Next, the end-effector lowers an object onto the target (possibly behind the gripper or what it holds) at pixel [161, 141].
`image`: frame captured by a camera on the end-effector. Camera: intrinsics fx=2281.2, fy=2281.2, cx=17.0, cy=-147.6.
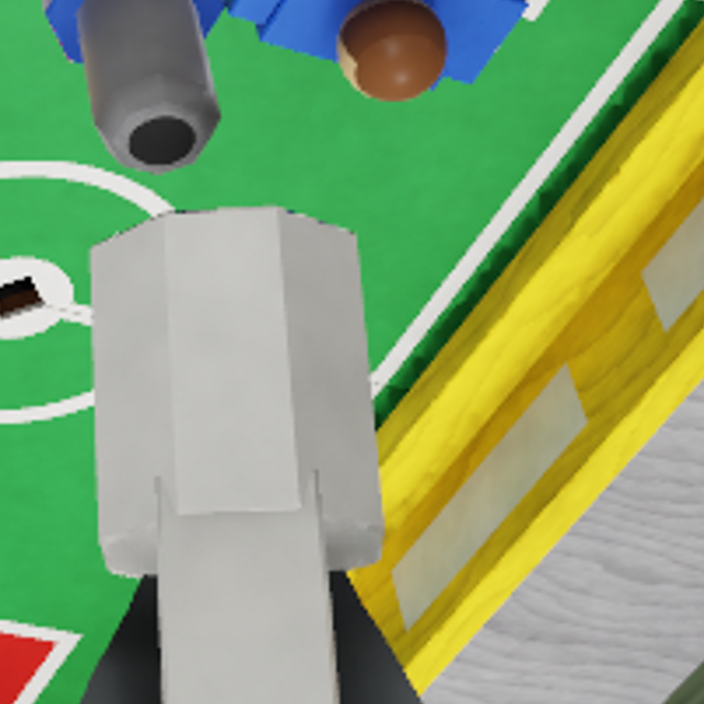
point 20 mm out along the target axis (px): [209, 378]
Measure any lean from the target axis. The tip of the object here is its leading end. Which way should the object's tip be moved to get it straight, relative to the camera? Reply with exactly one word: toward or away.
away
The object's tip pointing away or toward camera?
toward
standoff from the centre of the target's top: 12.3 mm
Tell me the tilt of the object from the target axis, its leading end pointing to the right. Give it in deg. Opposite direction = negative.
8
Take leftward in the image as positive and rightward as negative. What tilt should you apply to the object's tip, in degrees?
8°
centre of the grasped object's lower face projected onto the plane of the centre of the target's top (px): [193, 118]
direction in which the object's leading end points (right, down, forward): [-0.01, -0.85, 0.52]
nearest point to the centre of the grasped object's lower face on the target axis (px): [189, 280]
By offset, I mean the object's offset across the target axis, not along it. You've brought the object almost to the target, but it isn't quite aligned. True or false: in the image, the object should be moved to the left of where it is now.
True
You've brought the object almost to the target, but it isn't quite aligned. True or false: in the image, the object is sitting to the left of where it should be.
False
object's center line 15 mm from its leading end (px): [239, 501]
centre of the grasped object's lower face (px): [223, 257]
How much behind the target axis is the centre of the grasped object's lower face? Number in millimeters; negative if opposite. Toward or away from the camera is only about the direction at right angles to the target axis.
-1.5
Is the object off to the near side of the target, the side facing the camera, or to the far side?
near
